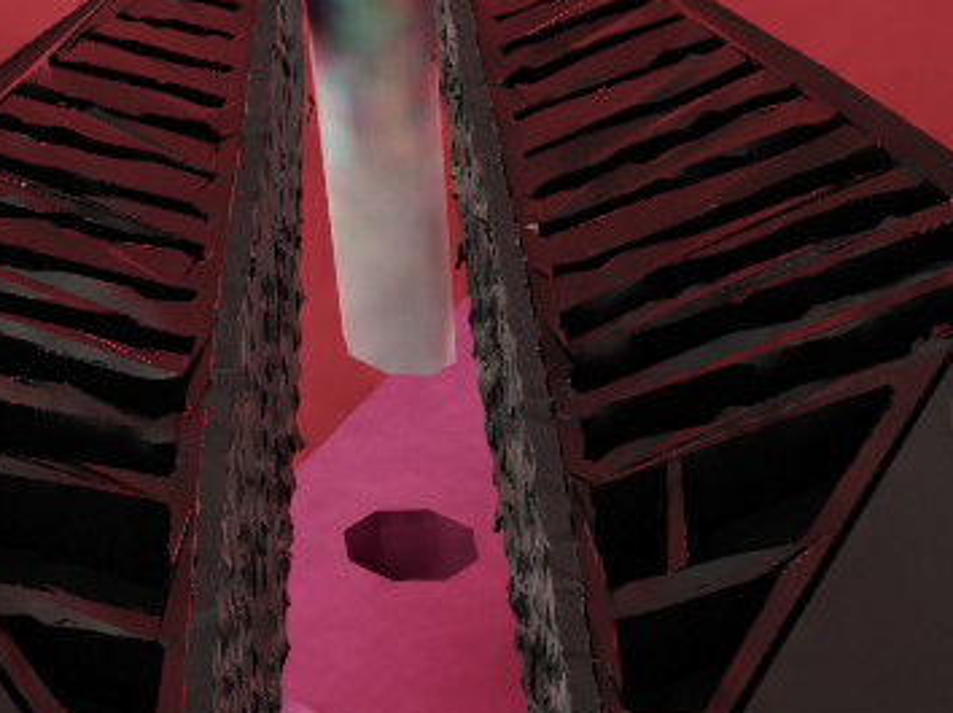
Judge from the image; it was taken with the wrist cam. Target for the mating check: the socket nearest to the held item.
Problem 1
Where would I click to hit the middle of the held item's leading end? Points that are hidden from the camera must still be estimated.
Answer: x=399, y=347

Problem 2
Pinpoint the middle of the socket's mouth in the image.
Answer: x=410, y=544

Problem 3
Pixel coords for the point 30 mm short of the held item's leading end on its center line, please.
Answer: x=378, y=55

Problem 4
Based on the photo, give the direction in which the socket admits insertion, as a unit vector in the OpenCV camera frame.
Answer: [0.15, 0.78, 0.60]

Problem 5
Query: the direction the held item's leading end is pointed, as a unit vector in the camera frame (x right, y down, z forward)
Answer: [0.09, 0.70, 0.71]

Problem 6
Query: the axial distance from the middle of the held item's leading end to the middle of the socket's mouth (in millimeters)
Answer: 27 mm

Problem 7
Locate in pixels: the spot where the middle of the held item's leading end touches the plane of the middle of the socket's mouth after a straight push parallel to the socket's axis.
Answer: x=436, y=588

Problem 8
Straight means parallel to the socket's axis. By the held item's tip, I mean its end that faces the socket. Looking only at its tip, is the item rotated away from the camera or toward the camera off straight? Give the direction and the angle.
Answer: Away from the camera, 7.7°

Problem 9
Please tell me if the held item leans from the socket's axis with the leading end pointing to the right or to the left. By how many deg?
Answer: left, 3.1°

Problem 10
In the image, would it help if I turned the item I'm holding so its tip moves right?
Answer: Yes

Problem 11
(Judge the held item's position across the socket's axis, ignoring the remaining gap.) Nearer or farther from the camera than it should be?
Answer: nearer
